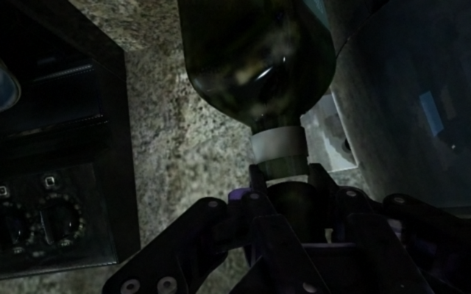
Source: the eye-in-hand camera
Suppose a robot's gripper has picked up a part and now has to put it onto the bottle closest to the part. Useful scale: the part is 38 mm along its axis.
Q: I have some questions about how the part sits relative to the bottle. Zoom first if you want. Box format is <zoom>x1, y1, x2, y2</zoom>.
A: <zoom>220, 150, 320, 250</zoom>
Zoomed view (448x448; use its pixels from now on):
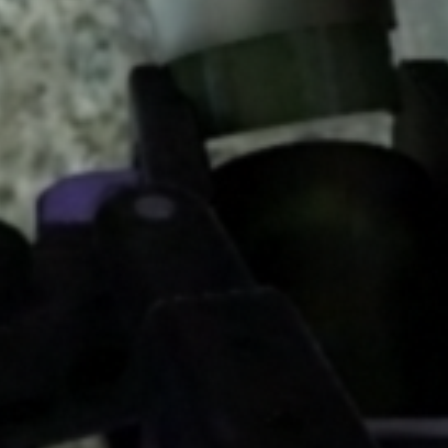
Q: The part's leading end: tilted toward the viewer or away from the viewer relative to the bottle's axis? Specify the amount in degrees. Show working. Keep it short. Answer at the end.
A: If it were straight, the part would be seen about 90° from end-on
It's seen about 63° from end-on
Its back end leans 90 - 63 = 27° toward the viewer, so its leading end points away from the viewer
Answer: away, 27°
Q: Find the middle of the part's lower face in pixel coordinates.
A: [306, 203]
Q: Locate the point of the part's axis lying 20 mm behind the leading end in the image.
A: [329, 360]
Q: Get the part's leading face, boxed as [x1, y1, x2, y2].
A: [182, 139, 432, 257]
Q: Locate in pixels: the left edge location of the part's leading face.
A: [184, 218]
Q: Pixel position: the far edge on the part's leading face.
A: [314, 255]
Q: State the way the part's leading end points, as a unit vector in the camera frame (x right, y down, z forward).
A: [-0.02, -0.79, 0.61]
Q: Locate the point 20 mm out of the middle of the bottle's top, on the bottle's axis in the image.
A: [325, 292]
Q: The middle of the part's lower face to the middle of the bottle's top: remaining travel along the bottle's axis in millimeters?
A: 9.1 mm
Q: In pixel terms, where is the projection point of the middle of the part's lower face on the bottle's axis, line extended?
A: [307, 202]
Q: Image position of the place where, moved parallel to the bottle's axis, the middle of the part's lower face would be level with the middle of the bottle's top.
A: [292, 130]
